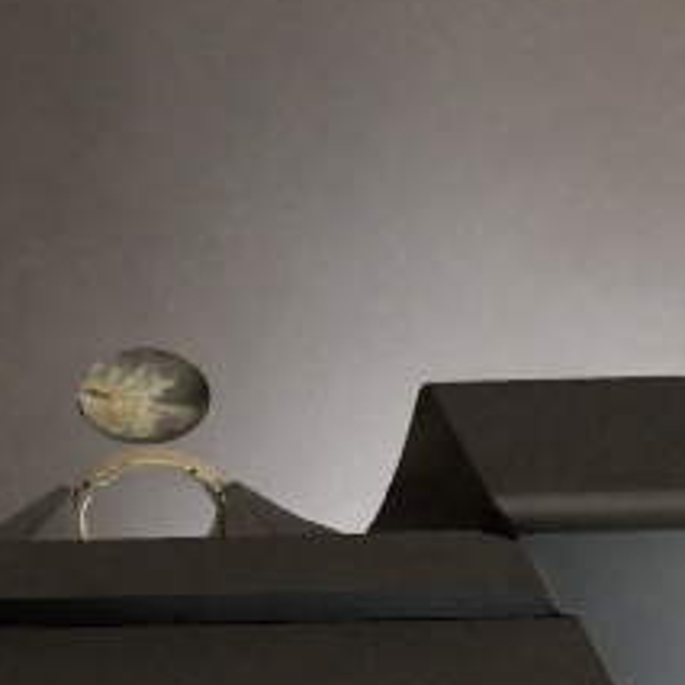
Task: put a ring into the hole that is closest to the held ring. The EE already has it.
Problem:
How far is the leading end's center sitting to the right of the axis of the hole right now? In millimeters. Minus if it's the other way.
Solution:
0.8
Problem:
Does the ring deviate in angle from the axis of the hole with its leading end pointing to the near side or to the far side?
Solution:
far side
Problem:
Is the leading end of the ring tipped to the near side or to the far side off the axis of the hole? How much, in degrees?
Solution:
6° to the far side
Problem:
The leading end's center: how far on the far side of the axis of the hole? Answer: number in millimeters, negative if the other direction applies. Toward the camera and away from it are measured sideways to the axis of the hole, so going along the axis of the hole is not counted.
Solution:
-2.7
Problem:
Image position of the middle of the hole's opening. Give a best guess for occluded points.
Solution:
[143, 398]
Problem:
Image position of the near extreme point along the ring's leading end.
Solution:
[148, 447]
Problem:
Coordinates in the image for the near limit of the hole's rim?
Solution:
[142, 347]
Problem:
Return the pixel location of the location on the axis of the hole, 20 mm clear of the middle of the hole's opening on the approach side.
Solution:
[145, 475]
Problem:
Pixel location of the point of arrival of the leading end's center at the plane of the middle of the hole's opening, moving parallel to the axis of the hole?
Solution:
[146, 390]
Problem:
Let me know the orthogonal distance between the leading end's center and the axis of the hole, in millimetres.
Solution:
2.8
